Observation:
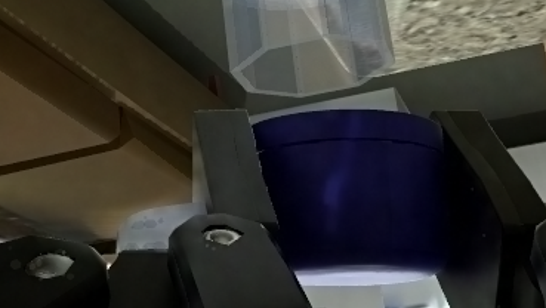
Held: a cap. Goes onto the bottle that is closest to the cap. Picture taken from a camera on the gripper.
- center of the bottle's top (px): [313, 67]
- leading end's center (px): [339, 134]
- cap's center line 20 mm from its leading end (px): [346, 273]
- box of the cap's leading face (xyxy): [240, 108, 442, 155]
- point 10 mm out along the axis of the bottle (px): [322, 134]
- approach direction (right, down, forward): [-0.08, -0.92, 0.39]
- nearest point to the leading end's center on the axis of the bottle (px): [320, 120]
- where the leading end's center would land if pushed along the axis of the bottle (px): [332, 83]
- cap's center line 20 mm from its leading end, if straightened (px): [359, 270]
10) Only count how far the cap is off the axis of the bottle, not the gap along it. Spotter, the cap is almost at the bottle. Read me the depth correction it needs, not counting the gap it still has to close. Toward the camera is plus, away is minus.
+7.4 mm
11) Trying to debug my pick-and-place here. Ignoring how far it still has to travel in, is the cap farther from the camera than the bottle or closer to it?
Farther
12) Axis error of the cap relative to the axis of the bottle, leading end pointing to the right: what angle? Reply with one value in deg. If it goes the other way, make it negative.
+5
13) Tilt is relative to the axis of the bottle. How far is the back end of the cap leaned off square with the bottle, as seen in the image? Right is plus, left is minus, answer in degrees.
-5°
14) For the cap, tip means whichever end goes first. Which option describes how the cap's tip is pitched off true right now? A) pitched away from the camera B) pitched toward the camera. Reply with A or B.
B
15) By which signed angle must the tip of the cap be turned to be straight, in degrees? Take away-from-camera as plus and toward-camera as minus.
+5°
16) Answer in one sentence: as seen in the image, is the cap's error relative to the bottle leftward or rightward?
Its error is rightward.
